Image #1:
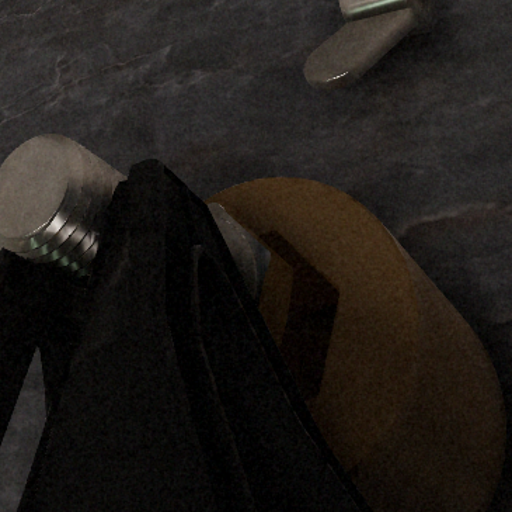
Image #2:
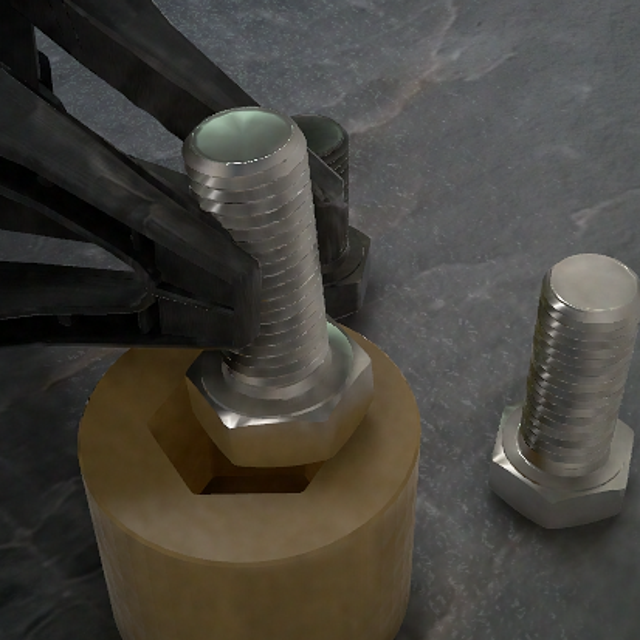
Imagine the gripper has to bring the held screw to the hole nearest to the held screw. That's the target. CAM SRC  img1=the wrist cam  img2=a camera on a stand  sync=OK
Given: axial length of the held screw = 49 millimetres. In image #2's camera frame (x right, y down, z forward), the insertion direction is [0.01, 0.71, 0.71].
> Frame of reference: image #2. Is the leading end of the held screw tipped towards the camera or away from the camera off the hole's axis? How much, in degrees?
towards, 4°
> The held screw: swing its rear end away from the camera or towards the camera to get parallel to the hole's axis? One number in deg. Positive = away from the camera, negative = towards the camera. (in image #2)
-4
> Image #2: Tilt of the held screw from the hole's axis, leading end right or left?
right
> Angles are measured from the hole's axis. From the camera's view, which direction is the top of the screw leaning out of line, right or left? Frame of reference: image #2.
Left
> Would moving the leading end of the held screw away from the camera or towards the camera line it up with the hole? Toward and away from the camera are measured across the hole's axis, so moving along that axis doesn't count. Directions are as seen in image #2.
towards
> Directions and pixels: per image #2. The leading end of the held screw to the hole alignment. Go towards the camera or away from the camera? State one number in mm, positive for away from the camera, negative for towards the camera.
-0.9
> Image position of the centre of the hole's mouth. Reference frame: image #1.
[250, 322]
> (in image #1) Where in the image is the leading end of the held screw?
[222, 303]
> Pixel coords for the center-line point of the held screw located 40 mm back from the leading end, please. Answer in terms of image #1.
[72, 212]
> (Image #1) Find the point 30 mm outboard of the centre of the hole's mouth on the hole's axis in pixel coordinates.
[146, 238]
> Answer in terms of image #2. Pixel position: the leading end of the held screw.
[284, 410]
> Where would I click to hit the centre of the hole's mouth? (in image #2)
[249, 422]
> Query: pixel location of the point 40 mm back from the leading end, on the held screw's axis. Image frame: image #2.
[251, 194]
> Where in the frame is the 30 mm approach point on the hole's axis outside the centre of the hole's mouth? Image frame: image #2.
[238, 276]
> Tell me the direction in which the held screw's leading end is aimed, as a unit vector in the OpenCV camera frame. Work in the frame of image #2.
[0.09, 0.75, 0.66]
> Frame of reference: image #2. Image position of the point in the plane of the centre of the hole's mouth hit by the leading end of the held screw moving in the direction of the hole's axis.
[284, 416]
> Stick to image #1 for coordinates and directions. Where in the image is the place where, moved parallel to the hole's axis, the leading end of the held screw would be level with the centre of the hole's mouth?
[226, 306]
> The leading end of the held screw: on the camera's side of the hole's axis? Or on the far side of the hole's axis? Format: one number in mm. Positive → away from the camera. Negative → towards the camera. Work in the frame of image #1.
5.4
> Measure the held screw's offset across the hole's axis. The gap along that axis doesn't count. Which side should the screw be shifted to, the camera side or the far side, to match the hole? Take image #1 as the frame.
The camera side, 5.4 mm.
